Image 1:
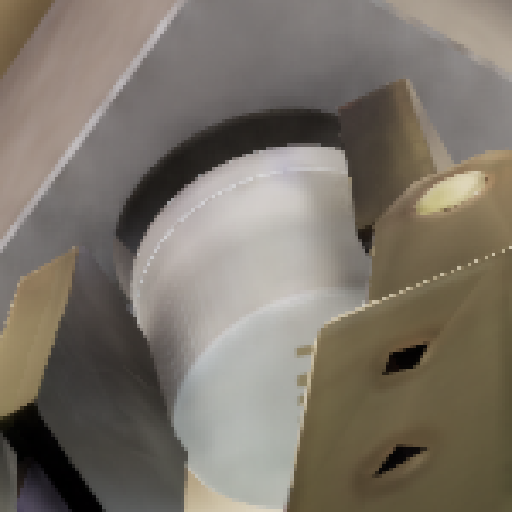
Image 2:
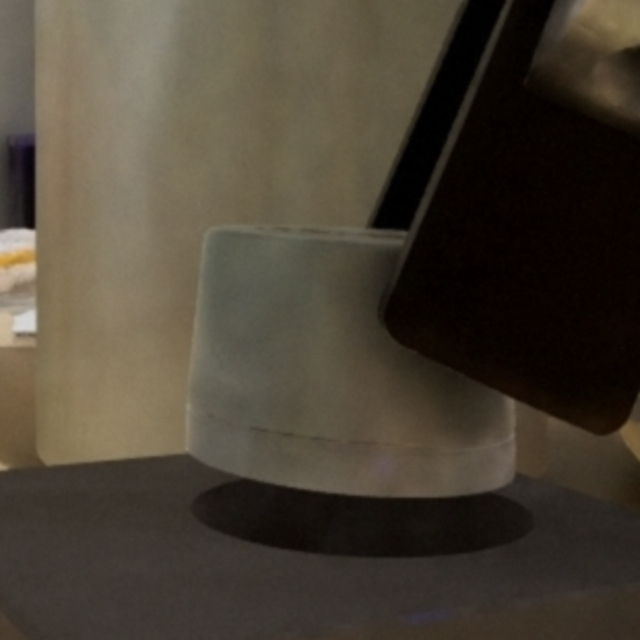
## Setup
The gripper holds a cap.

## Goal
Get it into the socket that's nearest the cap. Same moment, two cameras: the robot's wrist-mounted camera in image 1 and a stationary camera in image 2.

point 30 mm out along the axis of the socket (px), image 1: (331, 431)
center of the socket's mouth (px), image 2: (358, 509)
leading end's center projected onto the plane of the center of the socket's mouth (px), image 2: (347, 509)
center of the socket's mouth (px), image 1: (261, 233)

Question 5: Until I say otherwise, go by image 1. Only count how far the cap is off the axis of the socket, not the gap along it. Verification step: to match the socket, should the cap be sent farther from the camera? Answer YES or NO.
NO

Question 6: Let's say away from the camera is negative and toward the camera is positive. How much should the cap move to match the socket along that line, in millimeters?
+1 mm
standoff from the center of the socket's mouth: 5 mm
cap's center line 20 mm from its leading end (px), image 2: (354, 251)

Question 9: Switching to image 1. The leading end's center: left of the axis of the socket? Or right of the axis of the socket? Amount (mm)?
0 mm
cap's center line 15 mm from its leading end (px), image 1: (308, 360)
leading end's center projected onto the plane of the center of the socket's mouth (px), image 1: (266, 239)

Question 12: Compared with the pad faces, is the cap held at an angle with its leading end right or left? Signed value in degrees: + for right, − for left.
-2
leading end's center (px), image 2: (346, 455)

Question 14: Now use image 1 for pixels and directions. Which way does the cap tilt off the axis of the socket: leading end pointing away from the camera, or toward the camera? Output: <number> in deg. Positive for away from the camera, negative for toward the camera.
3

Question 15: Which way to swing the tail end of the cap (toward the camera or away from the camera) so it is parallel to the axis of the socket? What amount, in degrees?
away, 3°
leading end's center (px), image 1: (276, 269)
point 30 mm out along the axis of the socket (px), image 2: (352, 202)

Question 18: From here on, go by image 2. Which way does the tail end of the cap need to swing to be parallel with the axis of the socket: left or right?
left

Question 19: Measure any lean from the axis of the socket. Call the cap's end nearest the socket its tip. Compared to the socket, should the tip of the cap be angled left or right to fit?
Right.
